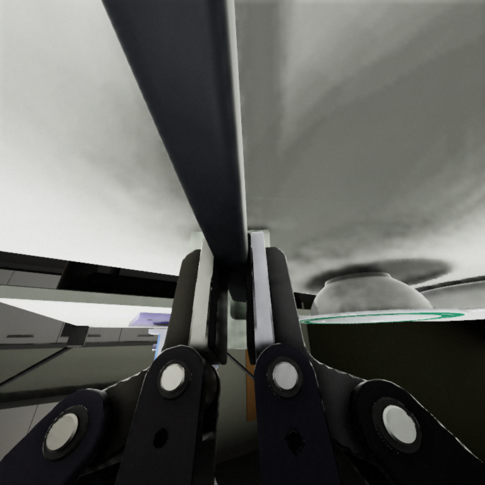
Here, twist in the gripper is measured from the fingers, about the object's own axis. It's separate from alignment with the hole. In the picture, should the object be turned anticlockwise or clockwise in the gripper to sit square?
anticlockwise
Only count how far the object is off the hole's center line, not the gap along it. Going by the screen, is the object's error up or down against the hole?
The error is up on the screen.
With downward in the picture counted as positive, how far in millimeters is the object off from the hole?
-5.0 mm
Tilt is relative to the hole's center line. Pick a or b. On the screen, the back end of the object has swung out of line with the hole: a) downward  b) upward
b
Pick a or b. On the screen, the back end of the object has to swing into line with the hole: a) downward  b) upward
a
